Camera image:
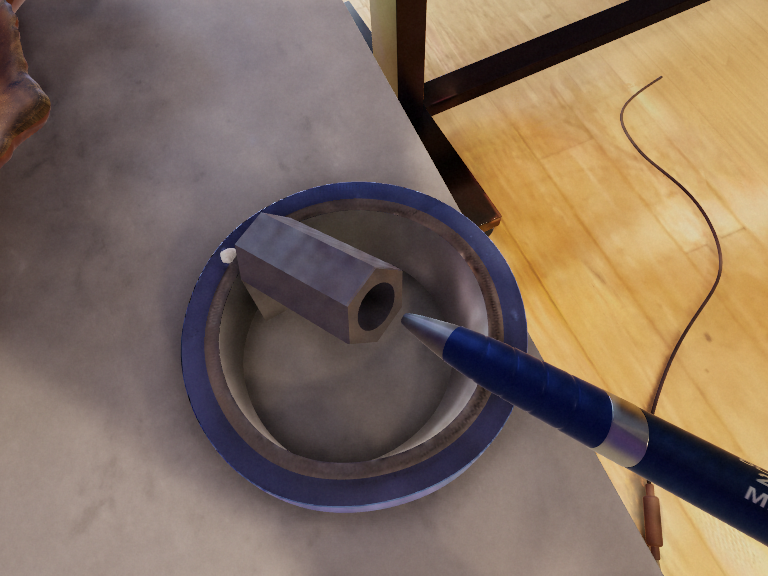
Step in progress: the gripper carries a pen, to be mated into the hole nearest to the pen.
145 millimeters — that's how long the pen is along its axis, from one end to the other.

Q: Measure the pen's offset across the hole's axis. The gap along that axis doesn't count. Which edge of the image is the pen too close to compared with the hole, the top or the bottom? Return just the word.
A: top

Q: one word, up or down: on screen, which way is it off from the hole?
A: up

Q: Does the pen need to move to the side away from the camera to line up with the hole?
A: No

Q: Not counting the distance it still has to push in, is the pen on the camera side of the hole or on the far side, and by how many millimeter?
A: On the far side, 1.6 mm.
